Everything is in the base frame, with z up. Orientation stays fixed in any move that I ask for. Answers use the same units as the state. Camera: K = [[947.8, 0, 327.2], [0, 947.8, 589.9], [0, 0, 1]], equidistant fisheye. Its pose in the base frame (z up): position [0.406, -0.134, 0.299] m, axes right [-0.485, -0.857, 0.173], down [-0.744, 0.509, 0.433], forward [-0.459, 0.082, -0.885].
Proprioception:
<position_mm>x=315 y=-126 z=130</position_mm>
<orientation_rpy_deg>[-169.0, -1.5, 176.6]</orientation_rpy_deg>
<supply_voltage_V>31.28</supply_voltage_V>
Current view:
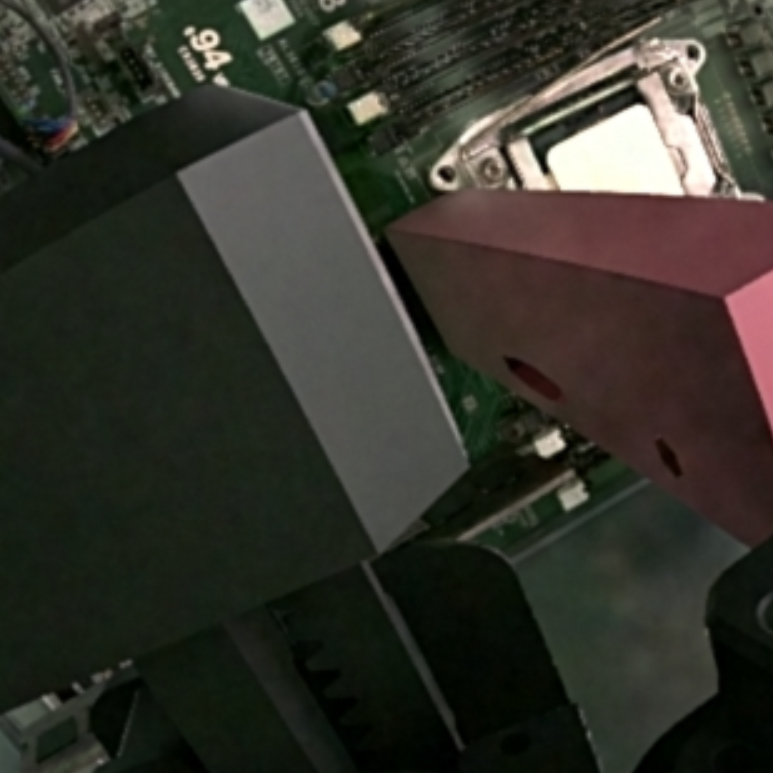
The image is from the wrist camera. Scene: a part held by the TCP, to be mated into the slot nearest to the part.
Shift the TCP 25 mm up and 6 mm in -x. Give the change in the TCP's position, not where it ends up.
x=-6 y=0 z=25
